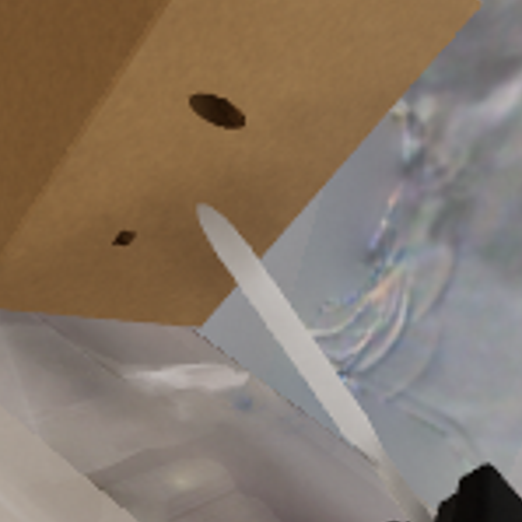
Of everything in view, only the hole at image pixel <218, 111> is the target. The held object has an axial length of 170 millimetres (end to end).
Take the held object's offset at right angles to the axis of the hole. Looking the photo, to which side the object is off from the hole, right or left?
Left
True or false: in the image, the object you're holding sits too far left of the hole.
True
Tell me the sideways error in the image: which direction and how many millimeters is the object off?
Left, 7.3 mm
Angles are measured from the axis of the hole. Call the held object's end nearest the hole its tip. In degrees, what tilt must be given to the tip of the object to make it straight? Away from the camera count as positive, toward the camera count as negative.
+17°
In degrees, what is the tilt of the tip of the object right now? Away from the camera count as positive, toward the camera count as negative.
-17°
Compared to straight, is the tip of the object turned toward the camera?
Yes
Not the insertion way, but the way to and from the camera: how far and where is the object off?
1.9 mm too far from the camera
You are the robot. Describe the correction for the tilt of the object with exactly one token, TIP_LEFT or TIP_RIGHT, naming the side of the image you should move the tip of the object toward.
TIP_RIGHT
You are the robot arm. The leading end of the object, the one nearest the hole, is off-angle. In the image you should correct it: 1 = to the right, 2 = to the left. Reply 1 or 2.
1
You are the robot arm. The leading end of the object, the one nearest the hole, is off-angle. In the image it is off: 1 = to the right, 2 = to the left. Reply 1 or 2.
2
